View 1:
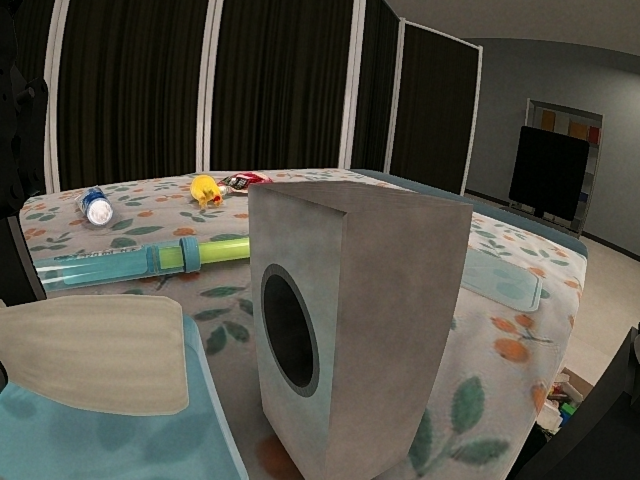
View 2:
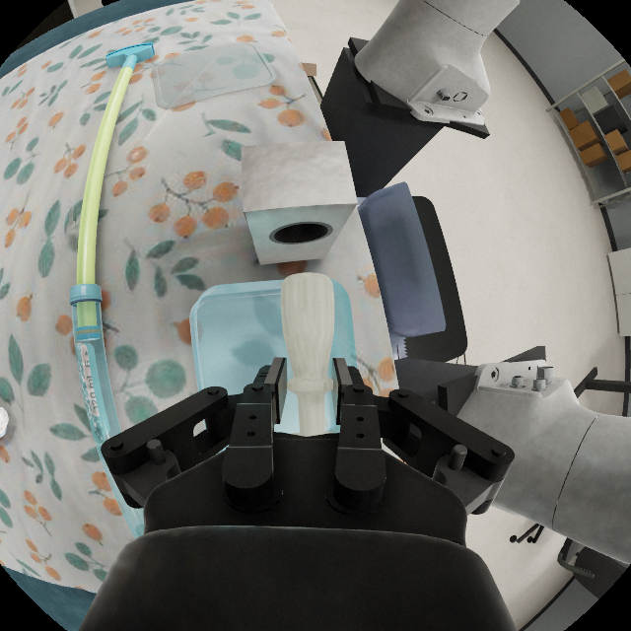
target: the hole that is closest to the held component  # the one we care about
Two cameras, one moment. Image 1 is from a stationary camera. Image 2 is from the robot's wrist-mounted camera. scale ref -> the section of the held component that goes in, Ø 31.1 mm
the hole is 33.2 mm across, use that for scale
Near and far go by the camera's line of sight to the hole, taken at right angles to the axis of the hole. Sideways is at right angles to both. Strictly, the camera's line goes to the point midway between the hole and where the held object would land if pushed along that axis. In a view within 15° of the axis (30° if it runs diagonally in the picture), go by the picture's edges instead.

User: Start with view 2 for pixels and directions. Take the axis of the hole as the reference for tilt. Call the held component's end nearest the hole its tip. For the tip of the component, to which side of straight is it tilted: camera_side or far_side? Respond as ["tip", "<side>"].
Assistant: ["tip", "far_side"]
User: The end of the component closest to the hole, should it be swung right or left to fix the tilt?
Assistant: It should be swung left.
